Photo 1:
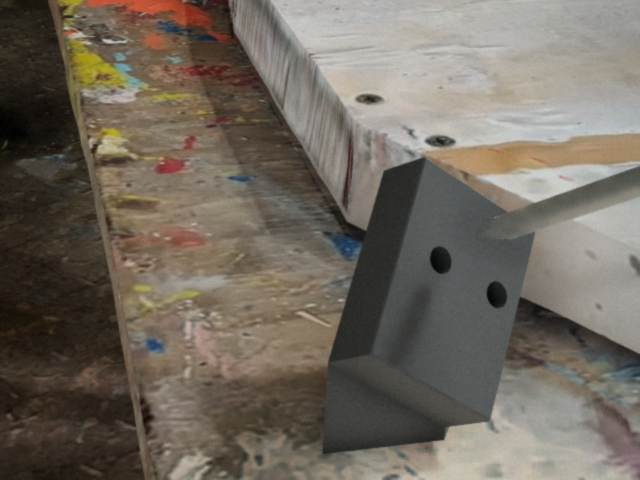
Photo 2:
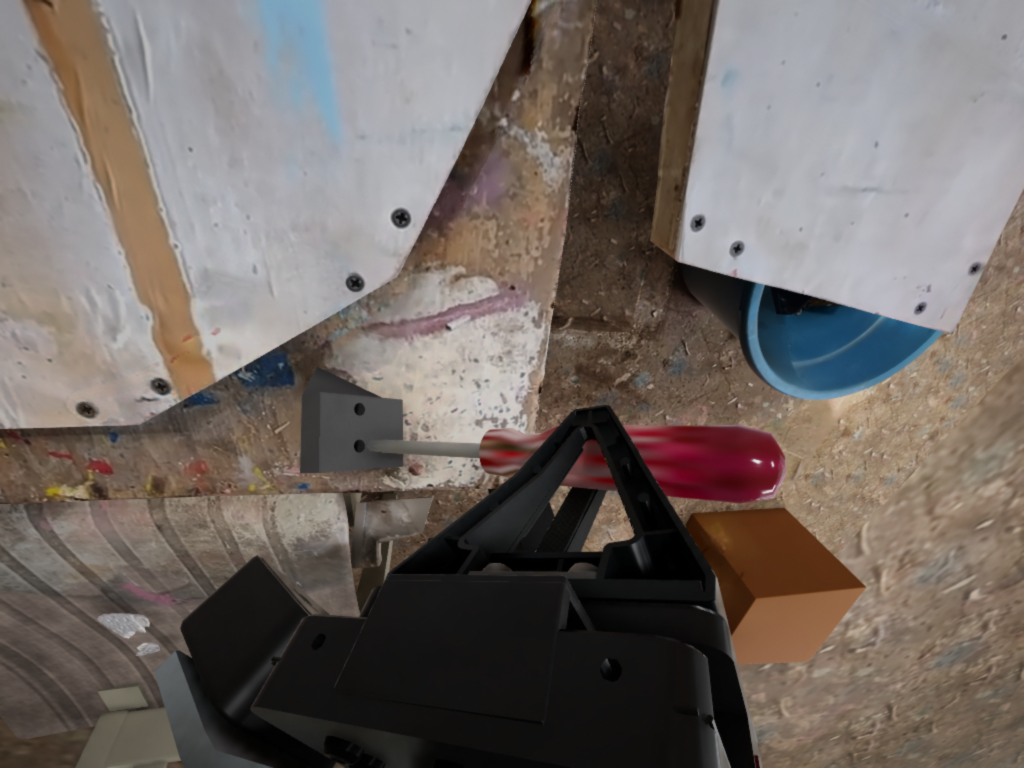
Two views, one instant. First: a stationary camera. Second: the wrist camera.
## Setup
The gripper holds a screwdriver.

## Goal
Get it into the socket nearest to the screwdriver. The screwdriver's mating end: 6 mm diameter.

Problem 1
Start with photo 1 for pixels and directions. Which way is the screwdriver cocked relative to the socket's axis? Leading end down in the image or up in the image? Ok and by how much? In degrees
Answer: Down, 2°
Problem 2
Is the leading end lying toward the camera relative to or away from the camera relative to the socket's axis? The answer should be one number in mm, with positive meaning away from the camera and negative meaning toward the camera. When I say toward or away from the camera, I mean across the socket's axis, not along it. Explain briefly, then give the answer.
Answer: Photo 1: leading end at [478, 236], socket at [440, 260]
Photo 2: leading end at [368, 445], socket at [359, 446]
Let g be the gap along the axis, d the offset away from photo 1's camera, and s the offset downward in photo 1
s ≈ -3.1 mm
In photo 1 it looks 9.5 mm out along the axis: 0.68 g + 0.73 d = 9.5
In photo 2 it looks 4.0 mm out along the axis: 0.61 g - 0.46 d + 0.65 s = 4.0
Solving: g = 11.6 mm, d = 2.2 mm
Final answer: 2.2
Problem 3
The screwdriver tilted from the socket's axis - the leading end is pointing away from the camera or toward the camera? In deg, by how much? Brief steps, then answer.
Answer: Leading end at [478, 236]
30 mm back along its center line: [566, 206]
If it were straight, that would be at [574, 210]
The difference has a component of 6.2 px toward the camera
At about 3.2 px/mm, that's 6.2 / 3.2 = 1.9 mm
Its back end leans asin(1.9 / 30) = 4° that way, so its leading end points away from the camera
Final answer: Away, 4°
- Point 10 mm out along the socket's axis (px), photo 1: [469, 252]
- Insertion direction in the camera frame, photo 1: [-0.60, 0.18, 0.78]
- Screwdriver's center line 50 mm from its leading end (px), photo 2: [446, 449]
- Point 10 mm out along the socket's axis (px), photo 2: [372, 445]
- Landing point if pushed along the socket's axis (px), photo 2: [352, 446]
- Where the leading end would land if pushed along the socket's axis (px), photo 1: [444, 245]
